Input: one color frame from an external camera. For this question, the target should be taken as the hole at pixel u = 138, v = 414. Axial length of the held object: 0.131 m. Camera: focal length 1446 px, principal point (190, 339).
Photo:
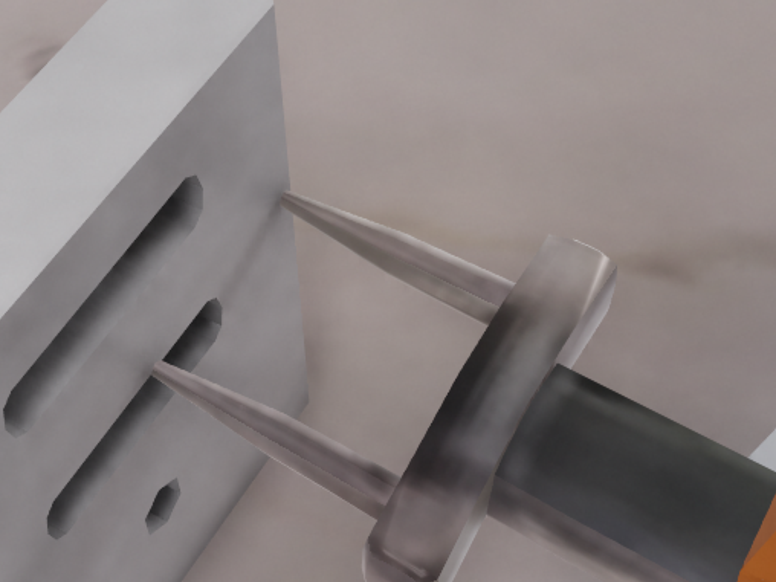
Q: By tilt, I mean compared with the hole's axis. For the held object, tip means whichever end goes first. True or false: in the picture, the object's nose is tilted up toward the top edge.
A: True
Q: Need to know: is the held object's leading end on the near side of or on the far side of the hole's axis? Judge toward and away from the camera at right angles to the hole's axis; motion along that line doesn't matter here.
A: far side
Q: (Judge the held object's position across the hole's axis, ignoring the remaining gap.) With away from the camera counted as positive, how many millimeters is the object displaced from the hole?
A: 2.9 mm
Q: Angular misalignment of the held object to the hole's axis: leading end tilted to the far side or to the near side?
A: near side
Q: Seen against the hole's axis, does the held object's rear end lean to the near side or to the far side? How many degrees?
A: far side, 4 degrees
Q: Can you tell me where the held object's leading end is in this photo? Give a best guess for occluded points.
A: (220, 278)
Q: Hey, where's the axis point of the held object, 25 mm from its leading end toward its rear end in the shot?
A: (440, 390)
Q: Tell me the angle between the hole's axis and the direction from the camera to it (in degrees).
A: 66 degrees
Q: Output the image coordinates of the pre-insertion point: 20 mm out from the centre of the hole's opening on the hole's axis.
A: (311, 503)
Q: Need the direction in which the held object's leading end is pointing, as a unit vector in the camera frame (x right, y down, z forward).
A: [-0.83, -0.44, 0.34]
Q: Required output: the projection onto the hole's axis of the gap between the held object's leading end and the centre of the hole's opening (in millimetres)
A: 0.3 mm
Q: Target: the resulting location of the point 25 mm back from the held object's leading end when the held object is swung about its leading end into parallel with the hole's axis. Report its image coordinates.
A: (441, 379)
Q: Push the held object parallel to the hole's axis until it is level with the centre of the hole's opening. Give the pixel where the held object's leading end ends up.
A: (218, 277)
